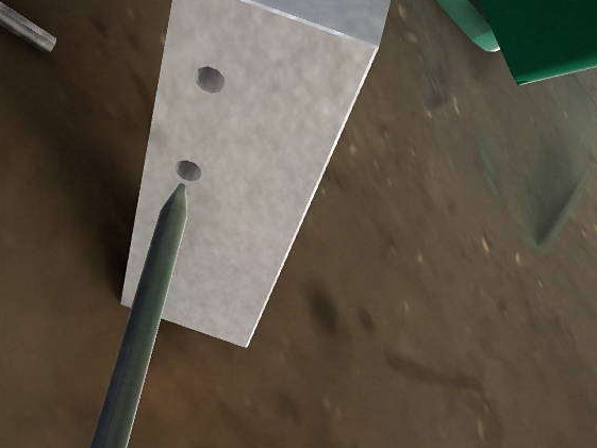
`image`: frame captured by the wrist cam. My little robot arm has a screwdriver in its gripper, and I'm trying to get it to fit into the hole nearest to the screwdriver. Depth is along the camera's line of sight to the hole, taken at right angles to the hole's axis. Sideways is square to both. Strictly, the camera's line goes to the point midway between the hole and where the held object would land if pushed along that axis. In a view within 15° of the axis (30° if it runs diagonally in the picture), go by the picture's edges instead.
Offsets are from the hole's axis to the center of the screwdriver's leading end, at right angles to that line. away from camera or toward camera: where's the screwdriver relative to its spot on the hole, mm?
toward camera, 2 mm

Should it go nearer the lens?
No

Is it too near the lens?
Yes

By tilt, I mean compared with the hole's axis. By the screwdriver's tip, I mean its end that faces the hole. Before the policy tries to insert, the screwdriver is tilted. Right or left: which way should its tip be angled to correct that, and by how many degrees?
Right, 6 degrees

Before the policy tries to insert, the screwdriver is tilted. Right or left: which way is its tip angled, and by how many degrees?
Left, 6 degrees

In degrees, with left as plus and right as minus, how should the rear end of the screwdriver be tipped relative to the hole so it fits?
+6°

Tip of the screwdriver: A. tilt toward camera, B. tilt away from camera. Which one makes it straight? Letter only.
A

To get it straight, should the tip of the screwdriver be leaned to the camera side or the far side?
Lean it 5° to the camera side.
